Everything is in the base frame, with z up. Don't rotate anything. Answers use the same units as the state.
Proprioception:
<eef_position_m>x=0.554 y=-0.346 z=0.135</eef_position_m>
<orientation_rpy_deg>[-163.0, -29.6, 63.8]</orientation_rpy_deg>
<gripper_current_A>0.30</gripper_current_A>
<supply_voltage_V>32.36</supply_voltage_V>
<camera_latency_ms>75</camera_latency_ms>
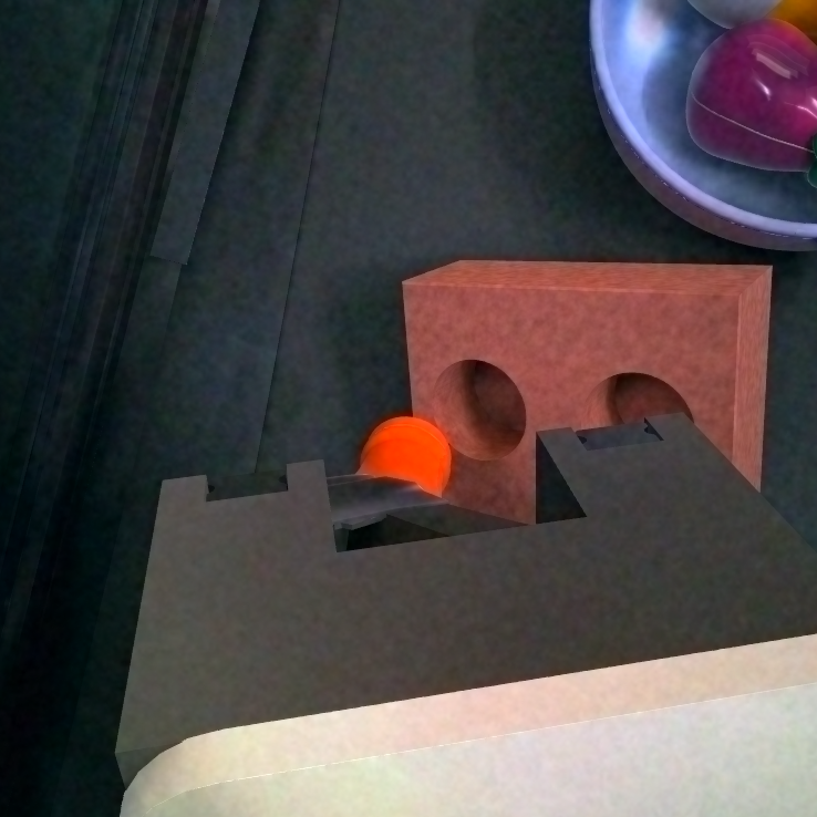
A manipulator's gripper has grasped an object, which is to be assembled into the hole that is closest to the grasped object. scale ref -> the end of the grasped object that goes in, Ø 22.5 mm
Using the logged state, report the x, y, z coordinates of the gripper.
x=0.554 y=-0.346 z=0.135
